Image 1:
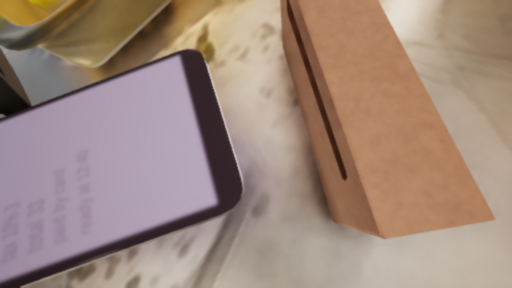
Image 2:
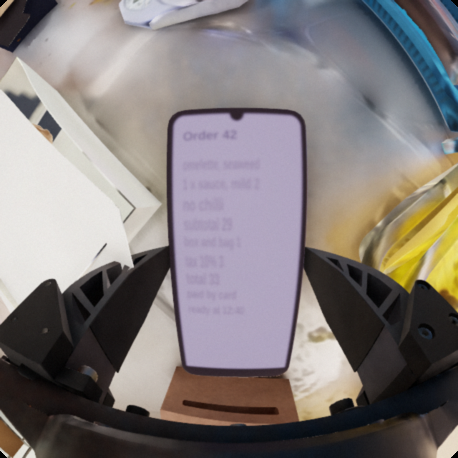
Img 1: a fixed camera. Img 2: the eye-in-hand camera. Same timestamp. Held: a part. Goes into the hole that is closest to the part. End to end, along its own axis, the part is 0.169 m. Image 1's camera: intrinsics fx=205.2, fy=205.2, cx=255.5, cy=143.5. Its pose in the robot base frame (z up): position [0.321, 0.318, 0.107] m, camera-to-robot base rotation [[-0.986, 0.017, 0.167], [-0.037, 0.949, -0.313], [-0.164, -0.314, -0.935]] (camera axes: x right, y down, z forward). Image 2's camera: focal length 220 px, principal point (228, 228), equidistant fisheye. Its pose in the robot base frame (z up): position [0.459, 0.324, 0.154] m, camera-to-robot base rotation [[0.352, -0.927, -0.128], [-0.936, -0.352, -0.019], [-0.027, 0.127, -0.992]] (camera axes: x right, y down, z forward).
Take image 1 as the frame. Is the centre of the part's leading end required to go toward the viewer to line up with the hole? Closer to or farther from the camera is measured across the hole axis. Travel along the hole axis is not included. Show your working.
Image 1: leading end at (222, 114), hole at (310, 77)
Image 2: leading end at (235, 375), hole at (231, 408)
Let g be the gap along the axis, d the offset away from image 1's camera, and s the offset downward in image 1
s ≈ 5.2 mm
In image 1 it looks 35.6 mm out along the axis: 0.98 g + 0.22 d - 0.01 s = 35.6
In image 2 it looks 25.3 mm out along the axis: 0.6 g + 0.75 d + 0.3 s = 25.3
Solving: g = 35.7 mm, d = 3.1 mm
Answer: yes

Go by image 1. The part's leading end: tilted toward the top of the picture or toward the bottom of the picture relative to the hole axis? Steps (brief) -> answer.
Leading end at (222, 114)
50 mm back along its center line: (107, 156)
If it were straight, that would be at (109, 142)
The difference has a component of 13.0 px toward the bottom of the picture
At about 2.46 px/mm, that's 13.0 / 2.46 = 5.3 mm
Its rear end leans asin(5.3 / 50) = 6° that way, so its leading end points toward the top of the picture
Answer: up

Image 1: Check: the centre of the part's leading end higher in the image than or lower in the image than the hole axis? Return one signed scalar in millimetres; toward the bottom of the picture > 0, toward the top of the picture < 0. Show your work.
Leading end at (222, 114), hole at (310, 77)
Gap along the axis ≈ 35.8 mm
Pushed straight in, it lands at (311, 92)
Its miss has a component of 14.3 px toward the bottom of the picture
Scale that way ≈ 2.74 px/mm
Offset = 14.3 / 2.74 = 5.2 mm
Answer: 5.2

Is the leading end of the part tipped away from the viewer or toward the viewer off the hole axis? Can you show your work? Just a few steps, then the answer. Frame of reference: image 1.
If it were straight, the part would be seen about 102° from end-on
It's seen about 97° from end-on
Its rear end leans 102 - 97 = 5° toward the viewer, so its leading end points away from the viewer
Answer: away
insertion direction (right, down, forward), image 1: [0.97, -0.22, -0.10]
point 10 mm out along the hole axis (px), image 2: (233, 401)
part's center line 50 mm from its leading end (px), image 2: (235, 318)
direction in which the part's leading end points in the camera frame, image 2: [0.00, 0.99, 0.15]
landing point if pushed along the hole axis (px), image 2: (228, 403)

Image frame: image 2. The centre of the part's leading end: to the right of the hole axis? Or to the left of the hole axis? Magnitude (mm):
left, 3.6 mm

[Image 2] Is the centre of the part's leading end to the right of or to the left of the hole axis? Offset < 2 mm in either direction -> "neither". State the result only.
left
